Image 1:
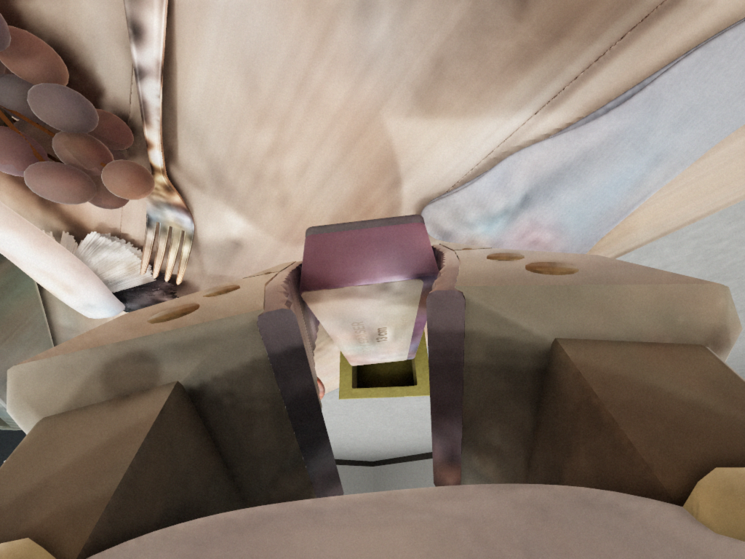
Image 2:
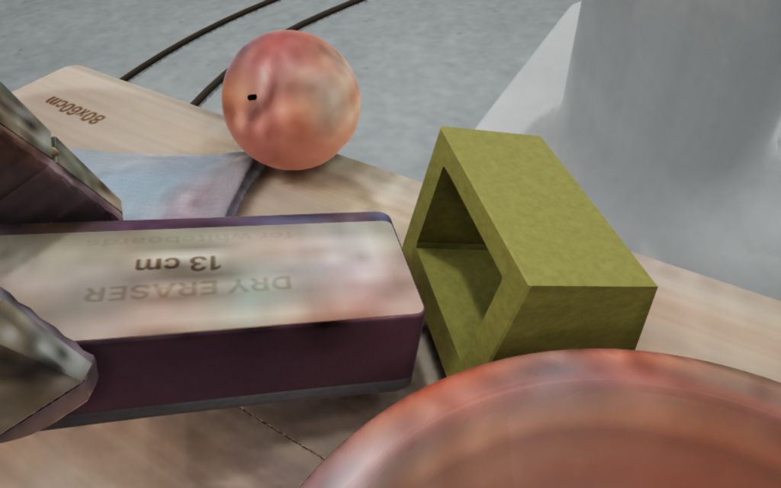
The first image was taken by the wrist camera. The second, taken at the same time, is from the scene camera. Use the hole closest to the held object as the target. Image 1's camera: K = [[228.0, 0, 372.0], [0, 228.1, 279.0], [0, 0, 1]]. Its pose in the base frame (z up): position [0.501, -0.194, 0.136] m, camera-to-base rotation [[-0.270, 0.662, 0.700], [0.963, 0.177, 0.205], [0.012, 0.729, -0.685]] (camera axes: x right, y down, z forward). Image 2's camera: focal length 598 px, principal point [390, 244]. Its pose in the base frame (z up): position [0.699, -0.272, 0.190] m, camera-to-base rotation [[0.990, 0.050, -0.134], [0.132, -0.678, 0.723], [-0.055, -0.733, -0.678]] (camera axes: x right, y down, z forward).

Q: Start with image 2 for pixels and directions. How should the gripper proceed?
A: Swing the held object's back end 4° up in the image and 5° towards the camera, pivoting on its leading end. Turn it 3° clockwise, as seen from its back end. Shift the held object 12 mm up in the image and 11 mm towards the camera. Then guide it straight in.
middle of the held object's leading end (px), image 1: [380, 342]
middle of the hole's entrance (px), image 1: [383, 363]
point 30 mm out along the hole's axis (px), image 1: [381, 359]
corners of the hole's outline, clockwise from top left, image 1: [352, 344], [412, 340], [417, 385], [351, 388]
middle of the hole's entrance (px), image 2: [452, 259]
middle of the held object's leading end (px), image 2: [400, 295]
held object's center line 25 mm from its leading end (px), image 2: [327, 300]
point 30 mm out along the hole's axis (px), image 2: [365, 257]
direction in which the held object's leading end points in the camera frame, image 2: [0.97, -0.05, 0.25]
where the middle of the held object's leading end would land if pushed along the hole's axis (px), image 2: [439, 295]
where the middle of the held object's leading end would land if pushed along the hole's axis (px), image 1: [381, 345]
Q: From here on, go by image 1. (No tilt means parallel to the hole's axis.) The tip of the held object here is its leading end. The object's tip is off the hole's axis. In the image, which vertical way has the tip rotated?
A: Down
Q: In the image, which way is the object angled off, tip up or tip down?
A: Tip down
